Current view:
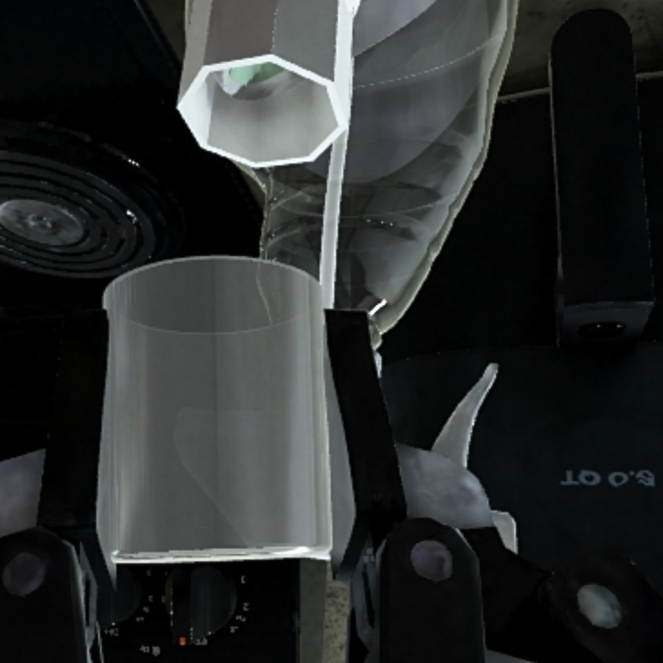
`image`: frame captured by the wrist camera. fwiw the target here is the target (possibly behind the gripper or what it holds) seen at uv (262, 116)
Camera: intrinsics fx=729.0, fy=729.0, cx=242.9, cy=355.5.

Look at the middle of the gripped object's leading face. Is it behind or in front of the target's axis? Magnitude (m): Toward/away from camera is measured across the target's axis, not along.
behind, 0.0041 m
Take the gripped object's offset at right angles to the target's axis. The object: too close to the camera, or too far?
Too far
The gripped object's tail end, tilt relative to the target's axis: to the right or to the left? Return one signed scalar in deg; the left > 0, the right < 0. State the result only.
-8
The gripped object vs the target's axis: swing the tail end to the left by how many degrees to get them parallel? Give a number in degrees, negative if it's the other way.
8
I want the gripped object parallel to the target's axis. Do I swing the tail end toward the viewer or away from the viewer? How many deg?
toward, 4°
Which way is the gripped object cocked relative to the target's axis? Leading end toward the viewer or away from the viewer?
toward
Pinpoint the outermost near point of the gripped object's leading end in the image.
(217,255)
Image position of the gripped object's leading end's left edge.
(103,302)
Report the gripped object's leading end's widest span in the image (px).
219 px
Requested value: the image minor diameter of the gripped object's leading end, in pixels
79 px
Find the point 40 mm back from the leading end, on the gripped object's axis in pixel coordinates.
(220,552)
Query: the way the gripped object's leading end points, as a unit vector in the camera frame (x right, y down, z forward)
[-0.04, -0.96, 0.28]
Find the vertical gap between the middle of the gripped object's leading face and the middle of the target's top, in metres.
0.0345 m
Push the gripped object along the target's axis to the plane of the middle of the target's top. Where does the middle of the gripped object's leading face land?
(233,128)
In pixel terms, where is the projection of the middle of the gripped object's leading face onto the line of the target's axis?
(244,293)
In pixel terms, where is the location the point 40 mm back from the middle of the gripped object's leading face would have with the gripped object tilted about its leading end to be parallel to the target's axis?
(184,550)
